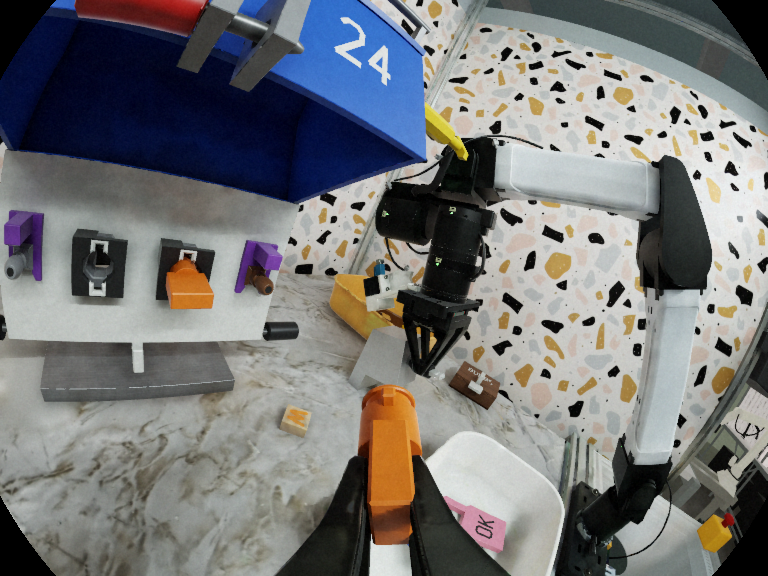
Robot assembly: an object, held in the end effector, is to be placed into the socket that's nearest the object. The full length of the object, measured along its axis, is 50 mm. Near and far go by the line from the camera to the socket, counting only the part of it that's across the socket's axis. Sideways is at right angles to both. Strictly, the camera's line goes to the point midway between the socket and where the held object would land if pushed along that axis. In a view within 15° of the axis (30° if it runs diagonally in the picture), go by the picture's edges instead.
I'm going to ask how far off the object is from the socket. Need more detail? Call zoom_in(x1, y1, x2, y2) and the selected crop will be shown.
zoom_in(370, 310, 470, 410)
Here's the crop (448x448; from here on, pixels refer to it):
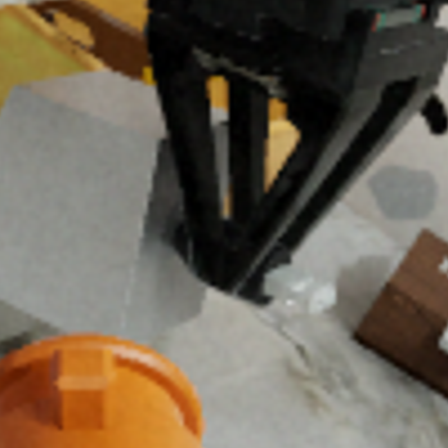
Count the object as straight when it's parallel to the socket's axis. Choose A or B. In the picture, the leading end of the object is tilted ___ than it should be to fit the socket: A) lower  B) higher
B
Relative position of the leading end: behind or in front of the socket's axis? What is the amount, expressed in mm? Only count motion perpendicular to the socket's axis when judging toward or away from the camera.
Can't tell exactly from this view: probably between 6.0 mm in front and 7.0 mm behind. I'd look again from closer, or from another side.
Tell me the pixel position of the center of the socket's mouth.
[184, 222]
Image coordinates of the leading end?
[180, 234]
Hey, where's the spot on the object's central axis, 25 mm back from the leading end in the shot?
[252, 268]
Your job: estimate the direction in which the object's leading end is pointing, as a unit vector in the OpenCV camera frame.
[-0.76, -0.25, 0.59]
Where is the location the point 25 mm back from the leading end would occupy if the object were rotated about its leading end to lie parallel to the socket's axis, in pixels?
[253, 264]
